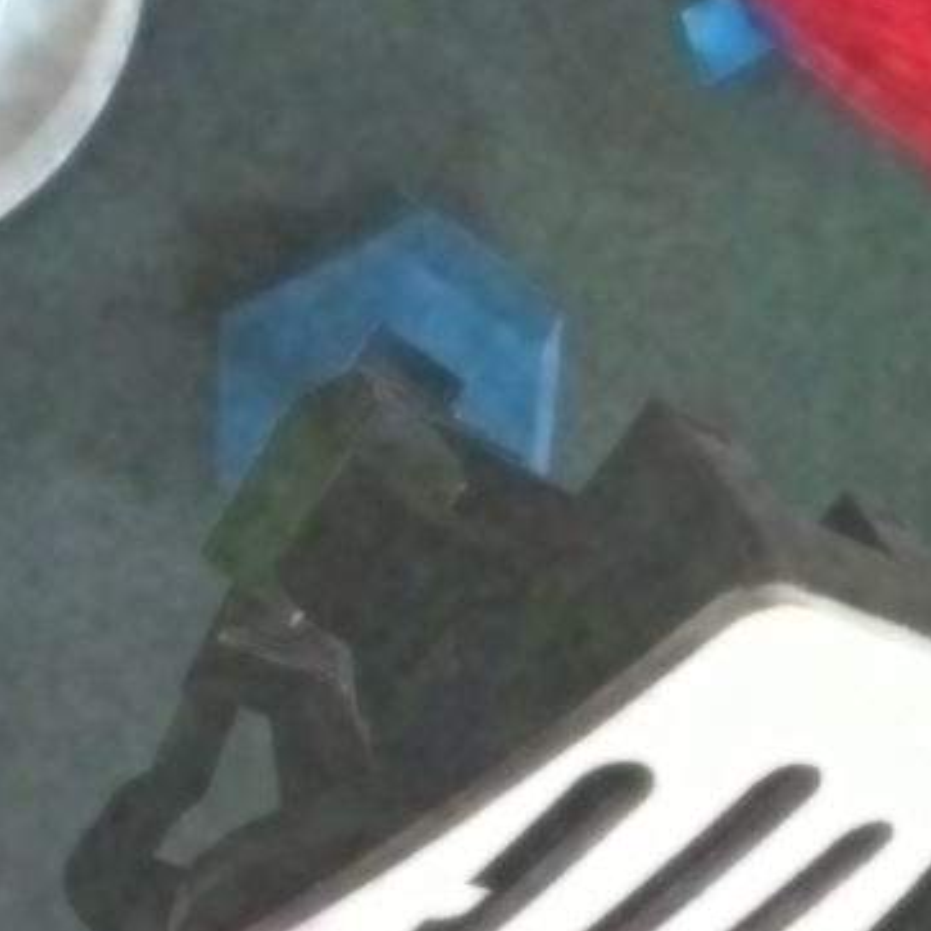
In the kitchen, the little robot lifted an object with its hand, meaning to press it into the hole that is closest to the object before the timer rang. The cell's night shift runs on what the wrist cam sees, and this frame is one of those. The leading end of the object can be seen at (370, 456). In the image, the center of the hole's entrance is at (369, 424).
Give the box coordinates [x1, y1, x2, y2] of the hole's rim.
[276, 317, 468, 525]
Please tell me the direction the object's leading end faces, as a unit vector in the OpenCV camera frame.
[0.42, -0.10, 0.90]
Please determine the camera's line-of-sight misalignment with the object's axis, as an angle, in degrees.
28°
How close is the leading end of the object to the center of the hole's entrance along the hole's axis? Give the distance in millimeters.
14.8 mm
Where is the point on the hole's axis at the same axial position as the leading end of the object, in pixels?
(349, 447)
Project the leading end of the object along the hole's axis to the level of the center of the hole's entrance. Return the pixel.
(389, 432)
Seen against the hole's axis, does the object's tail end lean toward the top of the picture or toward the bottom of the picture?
Up
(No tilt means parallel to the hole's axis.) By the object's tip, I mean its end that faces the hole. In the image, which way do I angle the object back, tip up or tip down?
Tip up
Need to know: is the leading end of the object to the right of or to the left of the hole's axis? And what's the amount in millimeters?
Right, 4.3 mm
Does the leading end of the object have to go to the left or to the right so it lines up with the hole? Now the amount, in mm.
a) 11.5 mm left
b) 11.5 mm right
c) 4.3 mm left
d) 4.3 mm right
c
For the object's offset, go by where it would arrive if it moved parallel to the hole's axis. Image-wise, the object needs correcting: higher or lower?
Higher
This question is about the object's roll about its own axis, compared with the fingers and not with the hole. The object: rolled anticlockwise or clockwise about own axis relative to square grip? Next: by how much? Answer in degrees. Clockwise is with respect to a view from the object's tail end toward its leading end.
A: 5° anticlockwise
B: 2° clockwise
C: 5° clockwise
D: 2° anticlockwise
D
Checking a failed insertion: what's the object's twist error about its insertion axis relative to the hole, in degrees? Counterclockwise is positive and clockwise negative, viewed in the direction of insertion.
3°
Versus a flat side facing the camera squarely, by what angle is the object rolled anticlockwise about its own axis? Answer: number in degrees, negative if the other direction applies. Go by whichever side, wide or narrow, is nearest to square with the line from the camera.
19
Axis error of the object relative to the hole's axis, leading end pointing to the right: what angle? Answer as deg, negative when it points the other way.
7
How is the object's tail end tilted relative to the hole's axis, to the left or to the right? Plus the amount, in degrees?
Left, 7°
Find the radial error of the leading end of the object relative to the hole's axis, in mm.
4.5 mm
